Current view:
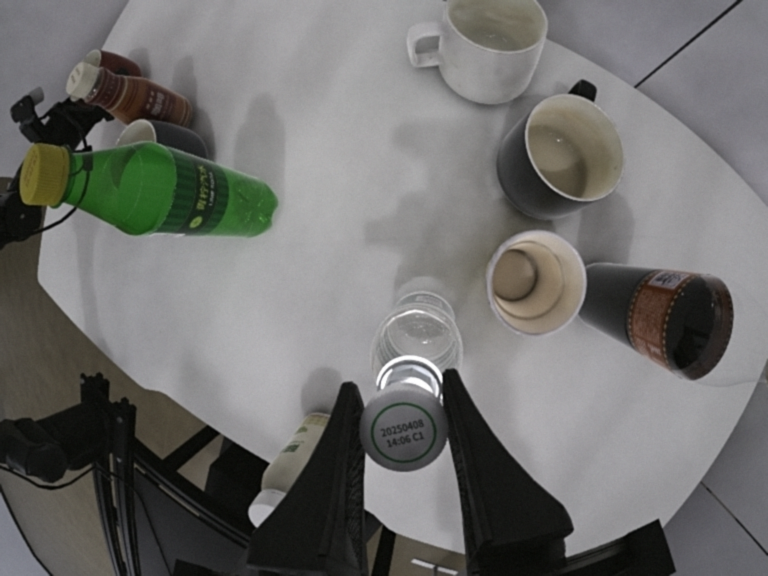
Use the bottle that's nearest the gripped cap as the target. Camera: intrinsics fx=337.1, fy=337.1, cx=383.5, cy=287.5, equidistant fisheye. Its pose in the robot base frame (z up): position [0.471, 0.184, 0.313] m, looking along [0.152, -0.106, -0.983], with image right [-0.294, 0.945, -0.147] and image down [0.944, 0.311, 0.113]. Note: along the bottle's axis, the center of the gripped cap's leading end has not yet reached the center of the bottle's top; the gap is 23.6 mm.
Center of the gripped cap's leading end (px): [404, 421]
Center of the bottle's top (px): [407, 402]
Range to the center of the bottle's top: 15.3 cm
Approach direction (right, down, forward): [0.15, -0.11, 0.98]
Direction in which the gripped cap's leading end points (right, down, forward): [0.08, 0.11, 0.99]
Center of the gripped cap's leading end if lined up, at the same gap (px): [401, 429]
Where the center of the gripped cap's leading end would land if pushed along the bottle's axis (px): [409, 396]

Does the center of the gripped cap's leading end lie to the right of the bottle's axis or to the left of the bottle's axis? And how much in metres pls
Right, 0.0004 m

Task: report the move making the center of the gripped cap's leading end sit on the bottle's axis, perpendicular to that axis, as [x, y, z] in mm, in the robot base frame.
[3.4, 0.2, 0.0]

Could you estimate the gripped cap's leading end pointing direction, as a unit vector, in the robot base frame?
[0.23, 0.00, -0.97]

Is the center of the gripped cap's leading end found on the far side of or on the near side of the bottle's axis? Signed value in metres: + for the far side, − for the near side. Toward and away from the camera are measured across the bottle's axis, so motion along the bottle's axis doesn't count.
-0.0034

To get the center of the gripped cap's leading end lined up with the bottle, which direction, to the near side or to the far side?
Far side

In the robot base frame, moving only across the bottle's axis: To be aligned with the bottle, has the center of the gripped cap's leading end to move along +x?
Yes

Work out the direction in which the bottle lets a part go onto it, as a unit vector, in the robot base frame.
[0.00, 0.00, -1.00]

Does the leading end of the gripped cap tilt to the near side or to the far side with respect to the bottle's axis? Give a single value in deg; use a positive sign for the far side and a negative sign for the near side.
13
